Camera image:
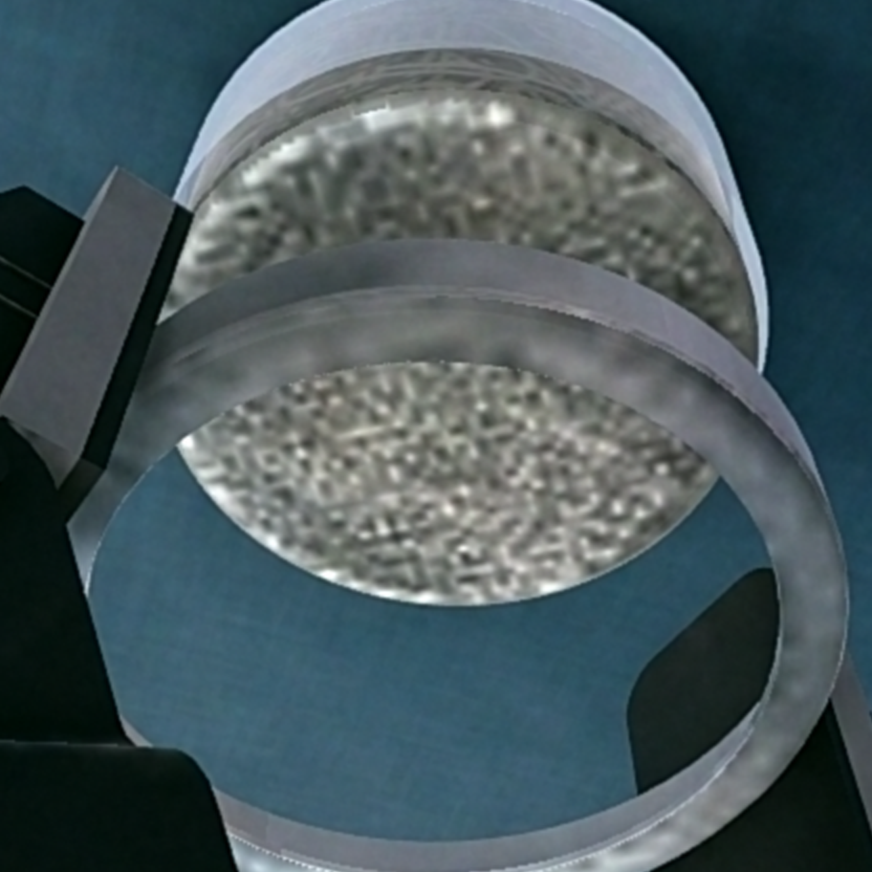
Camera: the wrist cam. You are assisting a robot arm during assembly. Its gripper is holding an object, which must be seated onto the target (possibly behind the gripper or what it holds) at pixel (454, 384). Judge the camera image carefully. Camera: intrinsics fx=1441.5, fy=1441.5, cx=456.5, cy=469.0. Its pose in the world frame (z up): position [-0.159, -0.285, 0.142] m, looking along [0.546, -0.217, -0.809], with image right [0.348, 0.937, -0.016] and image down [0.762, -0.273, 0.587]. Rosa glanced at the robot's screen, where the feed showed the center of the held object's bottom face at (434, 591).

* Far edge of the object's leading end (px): (425, 849)
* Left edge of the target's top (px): (149, 372)
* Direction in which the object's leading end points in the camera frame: [-0.01, -0.58, 0.81]
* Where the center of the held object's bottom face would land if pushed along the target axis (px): (442, 419)

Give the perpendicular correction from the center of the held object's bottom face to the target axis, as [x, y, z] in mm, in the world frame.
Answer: [-3.3, 2.5, 0.0]

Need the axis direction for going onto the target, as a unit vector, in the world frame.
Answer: [0.00, 0.00, -1.00]

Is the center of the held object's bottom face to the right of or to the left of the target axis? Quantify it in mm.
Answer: Left, 1.0 mm

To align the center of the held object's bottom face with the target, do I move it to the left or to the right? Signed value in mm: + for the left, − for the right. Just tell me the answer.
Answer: -1.0

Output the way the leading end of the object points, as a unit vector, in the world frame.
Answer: [0.00, -0.02, -1.00]

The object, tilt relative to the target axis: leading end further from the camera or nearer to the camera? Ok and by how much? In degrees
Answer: 0°

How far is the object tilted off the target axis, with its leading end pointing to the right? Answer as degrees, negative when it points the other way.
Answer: -1

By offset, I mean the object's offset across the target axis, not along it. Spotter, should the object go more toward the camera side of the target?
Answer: Yes

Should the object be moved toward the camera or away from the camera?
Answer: toward the camera
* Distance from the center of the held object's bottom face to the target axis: 4.1 mm
